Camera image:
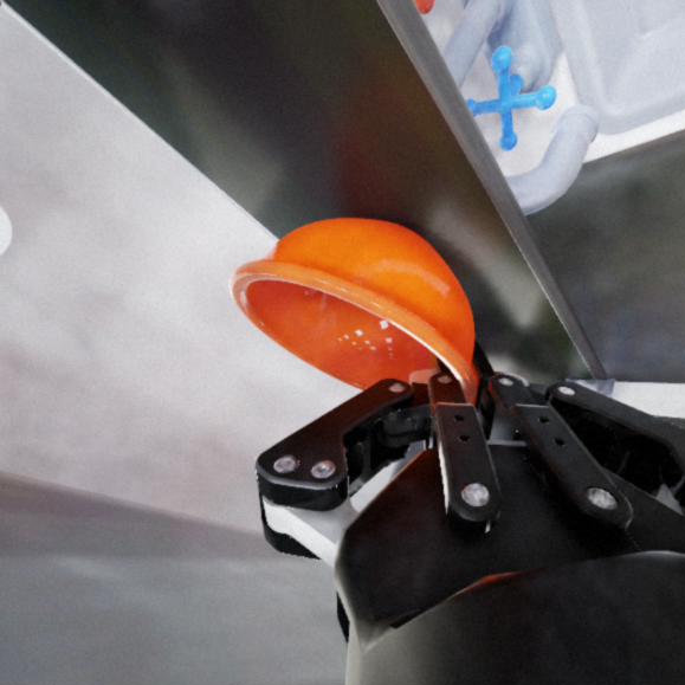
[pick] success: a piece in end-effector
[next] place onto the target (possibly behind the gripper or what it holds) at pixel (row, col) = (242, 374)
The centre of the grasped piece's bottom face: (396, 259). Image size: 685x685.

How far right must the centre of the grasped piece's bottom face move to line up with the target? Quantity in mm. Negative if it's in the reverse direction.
-12.6

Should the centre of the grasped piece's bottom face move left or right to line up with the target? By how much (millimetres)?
left, 12.6 mm
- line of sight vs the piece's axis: 57°
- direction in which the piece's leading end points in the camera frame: [0.40, -0.88, 0.26]
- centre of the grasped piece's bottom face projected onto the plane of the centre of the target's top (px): (398, 254)
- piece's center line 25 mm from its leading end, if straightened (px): (375, 304)
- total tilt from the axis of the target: 1°
